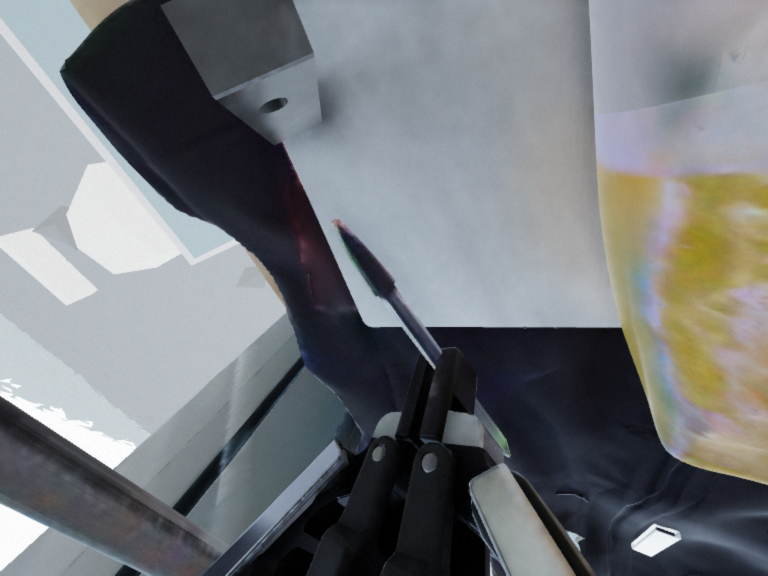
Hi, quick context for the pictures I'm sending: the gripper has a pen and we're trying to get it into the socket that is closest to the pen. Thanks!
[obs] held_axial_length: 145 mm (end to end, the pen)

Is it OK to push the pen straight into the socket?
Not yet. Tilt the pen's tail end 12° to the left and 5° further from the camera, pivoting on its leading end. Shift the pen 1.1 mm to the left and 1.7 mm nearer to the camera. Then slide it straight in.
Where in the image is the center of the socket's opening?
(273, 105)
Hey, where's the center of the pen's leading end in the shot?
(333, 219)
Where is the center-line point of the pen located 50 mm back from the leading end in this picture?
(415, 327)
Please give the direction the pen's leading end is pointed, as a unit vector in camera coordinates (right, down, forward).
[-0.57, -0.75, -0.34]
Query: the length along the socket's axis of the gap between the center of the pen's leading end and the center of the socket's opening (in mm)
32.5 mm
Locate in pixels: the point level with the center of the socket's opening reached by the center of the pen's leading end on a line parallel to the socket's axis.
(278, 106)
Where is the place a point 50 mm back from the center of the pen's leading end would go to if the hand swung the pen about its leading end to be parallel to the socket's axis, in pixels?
(390, 335)
